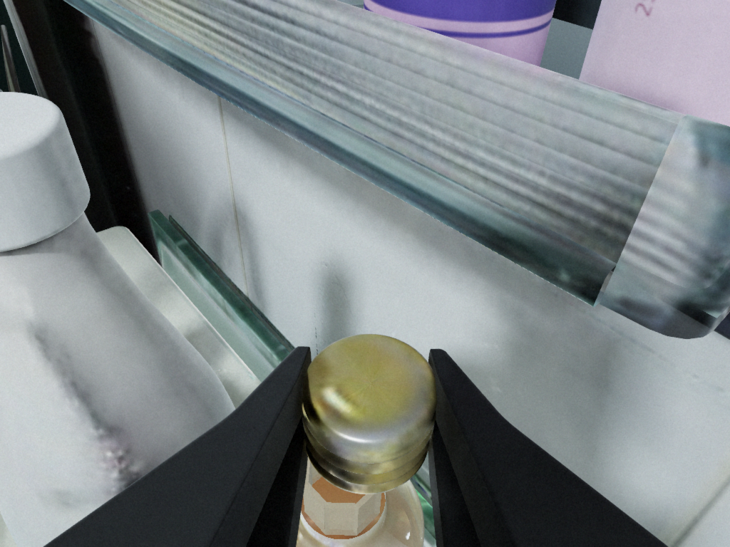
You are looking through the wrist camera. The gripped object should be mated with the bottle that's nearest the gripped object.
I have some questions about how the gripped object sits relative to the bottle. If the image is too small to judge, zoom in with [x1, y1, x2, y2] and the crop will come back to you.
[230, 237, 540, 547]
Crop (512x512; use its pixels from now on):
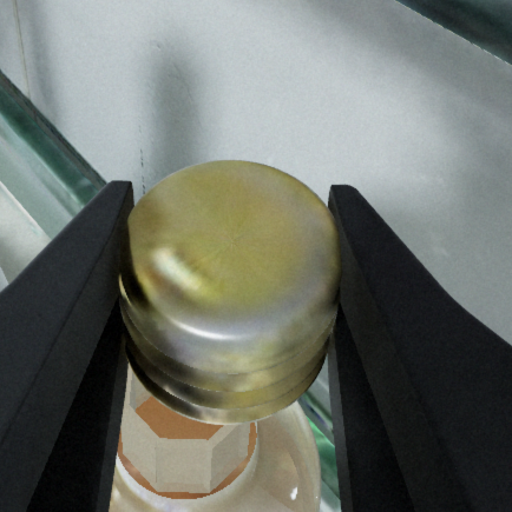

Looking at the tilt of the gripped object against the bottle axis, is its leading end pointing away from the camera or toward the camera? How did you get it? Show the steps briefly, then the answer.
If it were straight, the gripped object would be seen about 33° from end-on
It's seen about 29° from end-on
Its tail end leans 33 - 29 = 4° toward the camera, so its leading end points away from the camera
Answer: Away

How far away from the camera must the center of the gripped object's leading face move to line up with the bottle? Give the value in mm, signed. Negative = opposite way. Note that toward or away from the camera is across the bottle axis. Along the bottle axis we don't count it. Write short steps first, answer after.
Leading end at (226, 322), bottle at (186, 384)
Gap along the axis ≈ 26.7 mm
Pushed straight on, it lands at (219, 426)
Its miss has a component of 40.3 px toward the camera
Scale that way ≈ 6.36 px/mm
Offset = 40.3 / 6.36 = 6.3 mm
Answer: 6.3

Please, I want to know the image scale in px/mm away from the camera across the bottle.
6.1

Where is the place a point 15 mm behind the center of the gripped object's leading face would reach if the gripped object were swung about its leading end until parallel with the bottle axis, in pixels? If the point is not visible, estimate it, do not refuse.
(230, 248)
